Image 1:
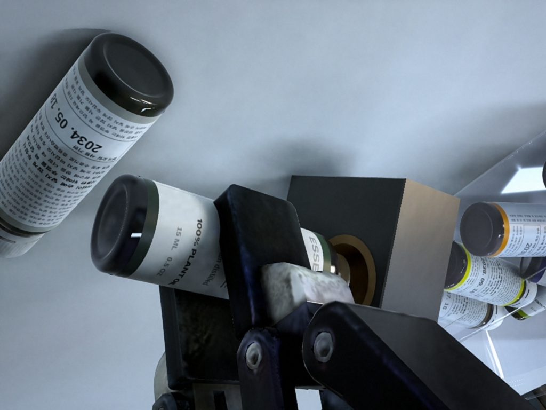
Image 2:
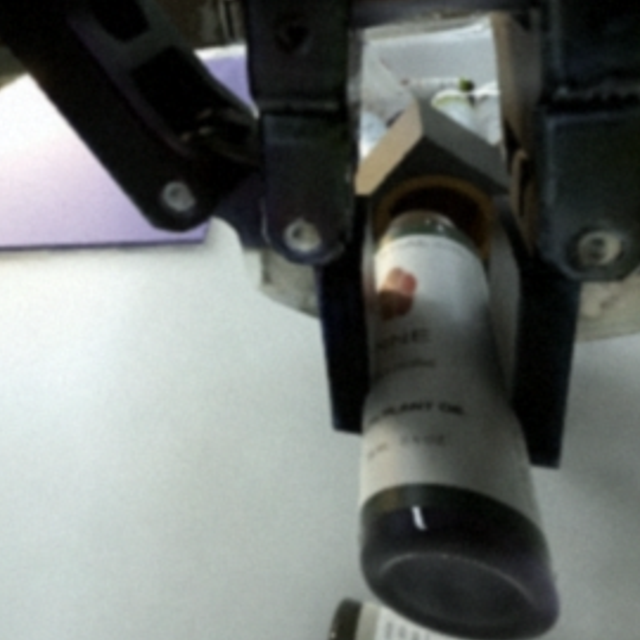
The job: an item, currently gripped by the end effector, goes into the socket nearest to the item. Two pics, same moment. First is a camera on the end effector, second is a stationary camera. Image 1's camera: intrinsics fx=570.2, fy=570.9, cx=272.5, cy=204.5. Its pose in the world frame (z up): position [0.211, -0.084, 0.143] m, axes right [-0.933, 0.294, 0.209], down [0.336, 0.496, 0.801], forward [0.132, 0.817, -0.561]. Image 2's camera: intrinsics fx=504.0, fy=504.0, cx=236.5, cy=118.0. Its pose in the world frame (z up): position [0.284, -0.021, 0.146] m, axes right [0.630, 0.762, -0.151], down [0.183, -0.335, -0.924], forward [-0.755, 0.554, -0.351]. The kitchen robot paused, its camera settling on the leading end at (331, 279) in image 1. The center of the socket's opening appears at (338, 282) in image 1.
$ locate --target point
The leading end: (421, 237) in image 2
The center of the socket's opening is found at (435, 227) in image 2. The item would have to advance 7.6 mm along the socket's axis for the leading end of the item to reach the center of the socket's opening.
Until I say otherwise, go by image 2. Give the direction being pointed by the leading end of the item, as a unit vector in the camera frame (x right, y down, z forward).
[0.26, -0.44, 0.86]
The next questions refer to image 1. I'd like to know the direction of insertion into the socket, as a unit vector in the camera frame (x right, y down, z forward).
[0.78, 0.21, 0.59]
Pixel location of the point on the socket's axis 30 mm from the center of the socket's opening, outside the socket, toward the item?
(263, 267)
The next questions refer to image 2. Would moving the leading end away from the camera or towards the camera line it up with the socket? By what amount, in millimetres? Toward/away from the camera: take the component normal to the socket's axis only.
Away, 2.6 mm
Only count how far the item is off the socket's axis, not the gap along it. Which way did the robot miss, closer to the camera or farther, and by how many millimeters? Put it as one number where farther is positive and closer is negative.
-2.6 mm
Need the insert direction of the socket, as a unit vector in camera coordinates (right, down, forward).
[0.26, -0.38, 0.89]
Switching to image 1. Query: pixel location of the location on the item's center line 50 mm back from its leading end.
(185, 240)
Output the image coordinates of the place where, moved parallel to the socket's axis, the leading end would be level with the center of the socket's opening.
(348, 282)
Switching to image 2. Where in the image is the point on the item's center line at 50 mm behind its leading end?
(440, 439)
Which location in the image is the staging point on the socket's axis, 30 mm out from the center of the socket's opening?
(448, 311)
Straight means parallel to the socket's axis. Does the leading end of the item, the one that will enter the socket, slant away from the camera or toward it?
toward
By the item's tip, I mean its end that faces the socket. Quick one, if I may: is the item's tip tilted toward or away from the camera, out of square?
Toward
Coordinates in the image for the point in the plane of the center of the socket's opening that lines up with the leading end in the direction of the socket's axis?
(419, 219)
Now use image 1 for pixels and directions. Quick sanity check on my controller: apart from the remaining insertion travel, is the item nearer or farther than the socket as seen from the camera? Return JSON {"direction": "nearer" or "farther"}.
{"direction": "nearer"}
